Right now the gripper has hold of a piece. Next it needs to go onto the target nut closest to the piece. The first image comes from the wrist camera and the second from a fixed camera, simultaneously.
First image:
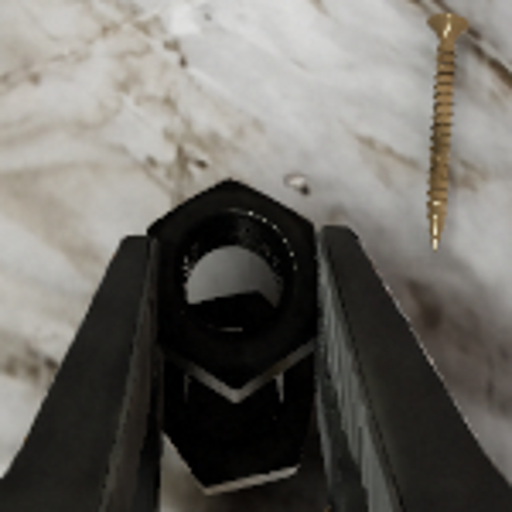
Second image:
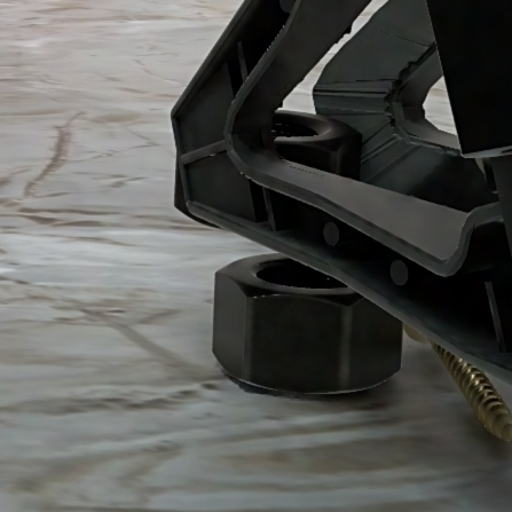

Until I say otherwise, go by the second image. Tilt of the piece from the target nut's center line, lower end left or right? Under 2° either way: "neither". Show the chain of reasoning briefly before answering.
Lower end at [266, 216]
10 mm back along its center line: [270, 138]
If it were straight, that would be at [269, 137]
The difference has a component of 1.2 px right
At about 7.96 px/mm, that's 1.2 / 7.96 = 0.2 mm
Its upper end leans asin(0.2 / 10) = 1° that way, so its lower end points left
So: neither

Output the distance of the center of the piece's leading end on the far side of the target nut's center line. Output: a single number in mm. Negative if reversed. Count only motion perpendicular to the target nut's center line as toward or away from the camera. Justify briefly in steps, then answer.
Lower end at [266, 216], target nut at [309, 272]
Gap along the axis ≈ 5.2 mm
Pushed straight on, it lands at [264, 256]
Its miss has a component of 13.6 px farther from the camera
Scale that way ≈ 2.01 px/mm
Offset = 13.6 / 2.01 = 6.8 mm
So: +6.8

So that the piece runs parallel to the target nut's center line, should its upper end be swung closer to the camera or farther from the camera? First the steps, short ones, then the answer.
If it were straight, the piece would be seen about 77° from end-on
It's seen about 75° from end-on
Its upper end leans 77 - 75 = 2° closer to the camera, so its lower end points farther from the camera
So: Farther

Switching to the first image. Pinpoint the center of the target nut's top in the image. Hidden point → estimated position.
[232, 382]

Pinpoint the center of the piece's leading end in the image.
[232, 297]

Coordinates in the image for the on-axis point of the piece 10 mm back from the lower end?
[232, 278]

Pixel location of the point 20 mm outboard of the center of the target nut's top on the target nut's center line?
[232, 347]

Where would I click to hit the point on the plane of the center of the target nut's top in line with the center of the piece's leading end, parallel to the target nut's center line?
[232, 307]

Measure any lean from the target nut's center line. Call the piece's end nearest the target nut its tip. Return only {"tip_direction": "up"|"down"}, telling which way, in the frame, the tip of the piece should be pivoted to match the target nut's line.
{"tip_direction": "down"}

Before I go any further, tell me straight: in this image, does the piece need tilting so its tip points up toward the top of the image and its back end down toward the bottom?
No
